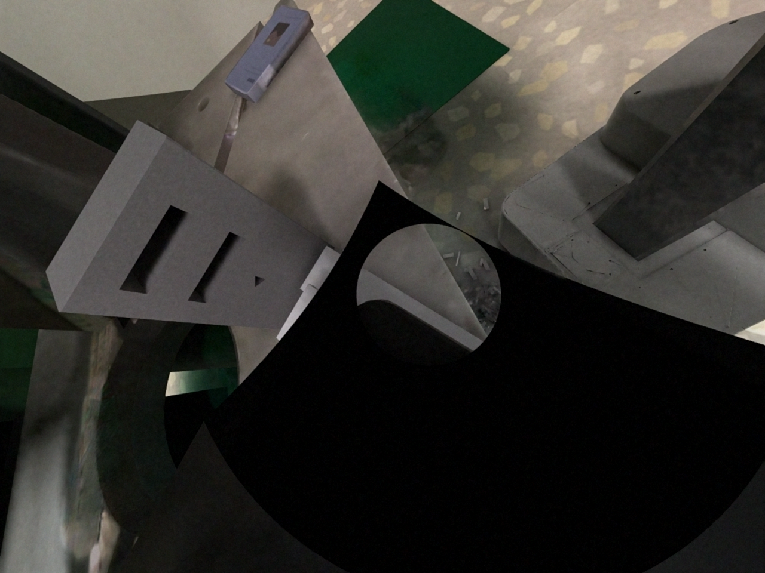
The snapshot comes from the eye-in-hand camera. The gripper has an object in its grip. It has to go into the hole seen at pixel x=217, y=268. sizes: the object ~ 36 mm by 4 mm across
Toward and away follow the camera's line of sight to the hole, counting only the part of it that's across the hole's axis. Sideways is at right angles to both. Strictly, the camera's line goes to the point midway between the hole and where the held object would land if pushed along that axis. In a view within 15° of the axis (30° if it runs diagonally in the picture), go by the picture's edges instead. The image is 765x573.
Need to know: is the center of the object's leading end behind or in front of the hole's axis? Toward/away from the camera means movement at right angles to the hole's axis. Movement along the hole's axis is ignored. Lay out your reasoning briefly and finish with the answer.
Leading end at x=294, y=311, hole at x=217, y=268
Gap along the axis ≈ 34.1 mm
Pushed straight in, it lands at x=262, y=283
Its miss has a component of 39.5 px away from the viewer
Scale that way ≈ 1.46 px/mm
Offset = 39.5 / 1.46 = 27.1 mm
So: behind

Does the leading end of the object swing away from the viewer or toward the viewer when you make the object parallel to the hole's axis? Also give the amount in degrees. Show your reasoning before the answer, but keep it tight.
Leading end at x=294, y=311
10 mm back along its center line: x=305, y=320
If it were straight, that would be at x=305, y=320
The difference has a component of 0.3 px away from the viewer
At about 1.06 px/mm, that's 0.3 / 1.06 = 0.3 mm
Its rear end leans asin(0.3 / 10) = 2° that way, so its leading end points toward the viewer
So: 2° away
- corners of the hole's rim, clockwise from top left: x=229, y=231, x=246, y=238, x=206, y=303, x=187, y=300
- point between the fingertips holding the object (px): x=422, y=410
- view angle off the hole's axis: 35°
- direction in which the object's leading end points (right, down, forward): [-0.77, -0.49, 0.42]
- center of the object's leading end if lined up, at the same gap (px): x=251, y=301
